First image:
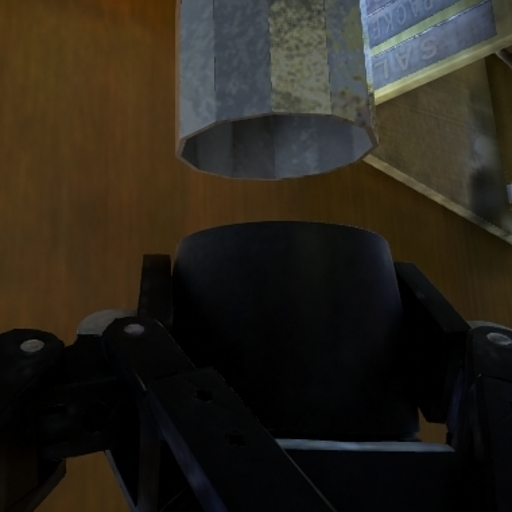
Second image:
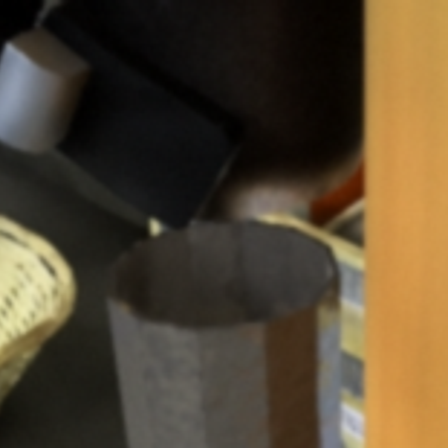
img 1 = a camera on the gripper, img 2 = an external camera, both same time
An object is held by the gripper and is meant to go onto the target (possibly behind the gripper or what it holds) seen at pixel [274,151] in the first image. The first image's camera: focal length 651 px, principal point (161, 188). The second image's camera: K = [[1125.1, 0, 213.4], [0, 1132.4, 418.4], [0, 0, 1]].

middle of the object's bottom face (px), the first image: (279, 245)
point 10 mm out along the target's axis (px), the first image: (276, 189)
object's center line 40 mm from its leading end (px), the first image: (284, 416)
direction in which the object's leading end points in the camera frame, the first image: [0.03, -0.95, 0.30]
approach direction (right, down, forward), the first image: [0.00, -0.96, 0.29]
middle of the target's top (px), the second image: (221, 269)
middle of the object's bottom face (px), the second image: (234, 165)
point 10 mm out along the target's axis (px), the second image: (217, 226)
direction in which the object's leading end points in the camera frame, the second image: [0.10, 0.81, 0.58]
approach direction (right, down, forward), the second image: [0.07, 0.82, 0.56]
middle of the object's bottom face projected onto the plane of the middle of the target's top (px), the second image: (241, 270)
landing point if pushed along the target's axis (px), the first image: (274, 157)

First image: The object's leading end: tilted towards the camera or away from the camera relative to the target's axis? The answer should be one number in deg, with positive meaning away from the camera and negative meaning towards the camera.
1

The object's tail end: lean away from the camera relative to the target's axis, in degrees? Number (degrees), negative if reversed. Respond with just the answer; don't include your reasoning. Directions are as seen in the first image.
-1

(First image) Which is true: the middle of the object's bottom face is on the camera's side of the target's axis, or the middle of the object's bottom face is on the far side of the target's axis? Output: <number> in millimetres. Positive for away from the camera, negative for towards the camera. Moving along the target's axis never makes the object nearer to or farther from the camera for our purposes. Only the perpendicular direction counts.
4

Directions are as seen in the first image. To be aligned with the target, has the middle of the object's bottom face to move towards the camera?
yes

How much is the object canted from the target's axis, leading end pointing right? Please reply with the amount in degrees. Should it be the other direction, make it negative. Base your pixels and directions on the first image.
1

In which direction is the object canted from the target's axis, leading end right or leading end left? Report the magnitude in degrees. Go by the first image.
right, 1 degree

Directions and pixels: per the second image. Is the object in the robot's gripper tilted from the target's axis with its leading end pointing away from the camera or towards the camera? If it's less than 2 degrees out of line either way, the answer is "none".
none
